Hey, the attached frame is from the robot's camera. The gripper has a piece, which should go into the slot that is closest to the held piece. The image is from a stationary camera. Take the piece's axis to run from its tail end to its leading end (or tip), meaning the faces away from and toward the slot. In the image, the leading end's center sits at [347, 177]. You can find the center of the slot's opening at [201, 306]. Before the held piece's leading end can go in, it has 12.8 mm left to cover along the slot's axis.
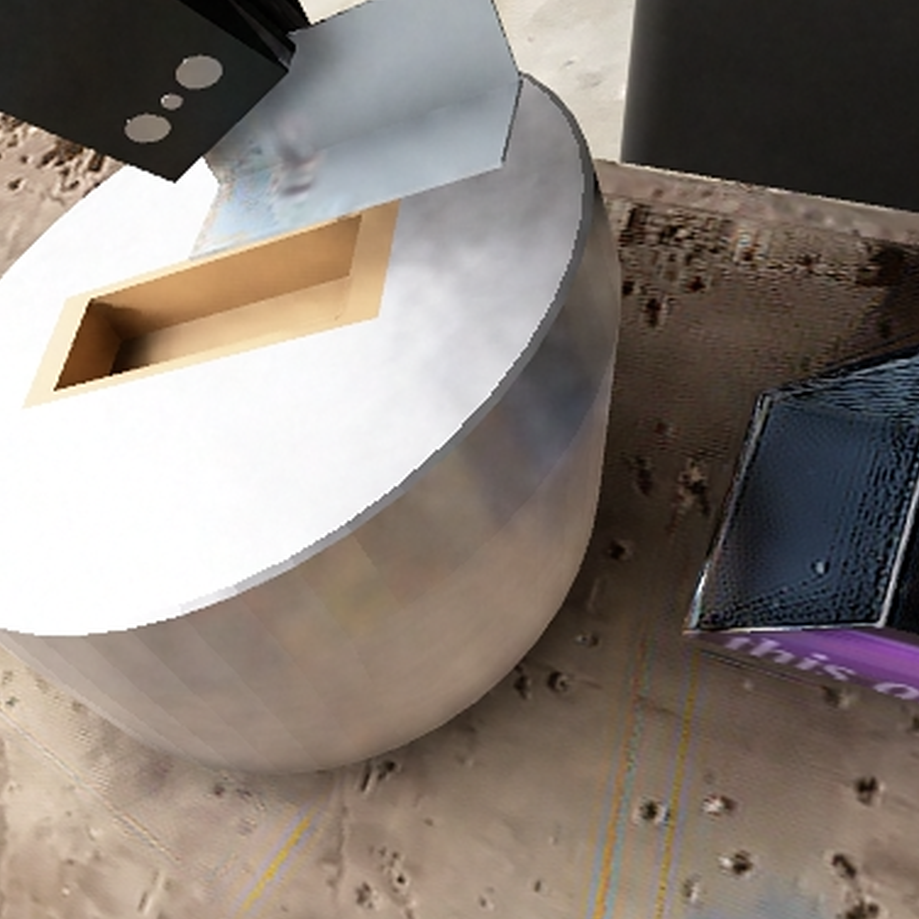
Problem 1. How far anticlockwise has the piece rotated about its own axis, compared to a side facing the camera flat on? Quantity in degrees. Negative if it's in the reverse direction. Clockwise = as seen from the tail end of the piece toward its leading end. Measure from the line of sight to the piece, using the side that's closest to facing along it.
-28
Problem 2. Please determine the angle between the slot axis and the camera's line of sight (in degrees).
60
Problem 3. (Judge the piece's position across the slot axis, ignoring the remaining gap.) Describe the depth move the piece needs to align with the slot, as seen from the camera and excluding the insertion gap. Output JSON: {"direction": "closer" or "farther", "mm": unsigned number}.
{"direction": "farther", "mm": 14.3}
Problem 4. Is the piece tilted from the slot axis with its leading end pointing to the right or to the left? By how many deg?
1° right
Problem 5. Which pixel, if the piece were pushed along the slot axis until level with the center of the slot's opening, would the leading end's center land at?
[382, 251]
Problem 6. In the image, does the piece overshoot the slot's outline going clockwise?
Yes.
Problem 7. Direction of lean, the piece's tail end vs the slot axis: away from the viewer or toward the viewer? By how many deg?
2° away
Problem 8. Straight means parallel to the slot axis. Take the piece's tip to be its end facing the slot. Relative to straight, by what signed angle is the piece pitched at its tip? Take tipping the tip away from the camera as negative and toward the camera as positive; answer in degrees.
+2°
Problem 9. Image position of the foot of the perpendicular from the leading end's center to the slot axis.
[158, 242]
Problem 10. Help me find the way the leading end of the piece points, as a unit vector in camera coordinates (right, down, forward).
[0.49, 0.54, 0.68]
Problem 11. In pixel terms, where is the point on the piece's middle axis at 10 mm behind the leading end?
[313, 113]
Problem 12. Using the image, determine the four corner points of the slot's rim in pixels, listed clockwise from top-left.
[89, 299], [362, 213], [340, 315], [53, 391]
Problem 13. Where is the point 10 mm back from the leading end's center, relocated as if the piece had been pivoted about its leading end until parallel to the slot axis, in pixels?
[316, 113]
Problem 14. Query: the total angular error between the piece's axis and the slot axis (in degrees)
2
